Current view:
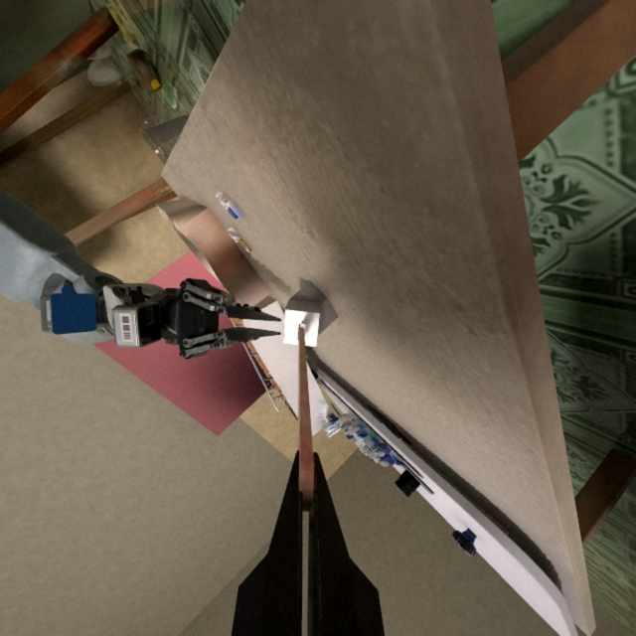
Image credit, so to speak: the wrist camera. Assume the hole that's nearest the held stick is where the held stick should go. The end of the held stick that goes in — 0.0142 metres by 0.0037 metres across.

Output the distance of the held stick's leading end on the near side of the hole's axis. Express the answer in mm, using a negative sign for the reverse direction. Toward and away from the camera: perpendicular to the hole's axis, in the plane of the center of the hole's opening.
-0.4

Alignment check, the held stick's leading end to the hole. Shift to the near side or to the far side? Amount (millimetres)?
near side, 0.4 mm

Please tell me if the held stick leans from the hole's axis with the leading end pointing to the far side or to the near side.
far side

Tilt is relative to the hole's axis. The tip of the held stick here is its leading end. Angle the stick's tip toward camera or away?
toward

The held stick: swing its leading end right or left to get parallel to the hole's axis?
right

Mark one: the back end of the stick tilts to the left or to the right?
right

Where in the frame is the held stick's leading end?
[301, 334]

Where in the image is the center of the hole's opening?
[301, 332]

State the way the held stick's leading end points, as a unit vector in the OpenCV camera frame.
[-0.06, -0.17, 0.98]

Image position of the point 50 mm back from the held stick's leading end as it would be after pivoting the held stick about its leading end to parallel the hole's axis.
[292, 367]

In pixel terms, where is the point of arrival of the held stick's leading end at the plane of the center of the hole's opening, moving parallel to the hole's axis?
[301, 332]
